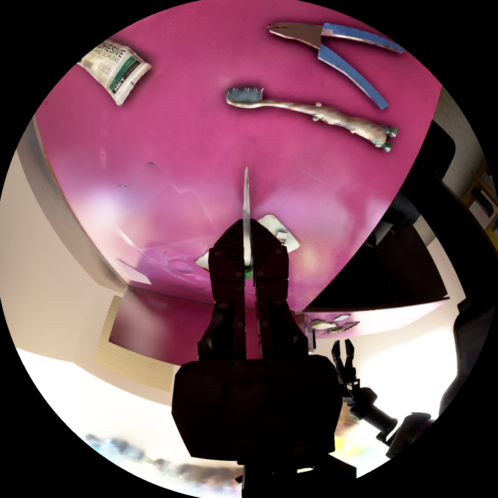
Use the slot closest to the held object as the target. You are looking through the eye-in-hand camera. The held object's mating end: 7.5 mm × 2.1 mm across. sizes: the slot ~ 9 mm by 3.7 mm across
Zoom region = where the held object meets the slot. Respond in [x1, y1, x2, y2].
[200, 230, 300, 330]
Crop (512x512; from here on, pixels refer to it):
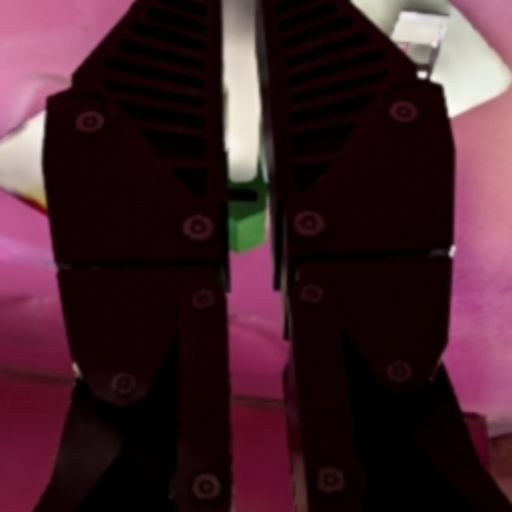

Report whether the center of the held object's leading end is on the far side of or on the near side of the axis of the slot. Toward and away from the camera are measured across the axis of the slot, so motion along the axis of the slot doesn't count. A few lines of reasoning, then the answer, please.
Leading end at [242, 178], slot at [239, 194]
Gap along the axis ≈ 1.5 mm
Pushed straight in, it lands at [242, 182]
Its miss has a component of 12.9 px to the far side
Scale that way ≈ 3.16 px/mm
Offset = 12.9 / 3.16 = 4.1 mm
So: Far side
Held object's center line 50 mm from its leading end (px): [241, 49]
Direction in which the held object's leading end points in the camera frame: [-0.01, 0.64, 0.77]
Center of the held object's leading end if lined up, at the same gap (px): [239, 191]
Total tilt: 0°
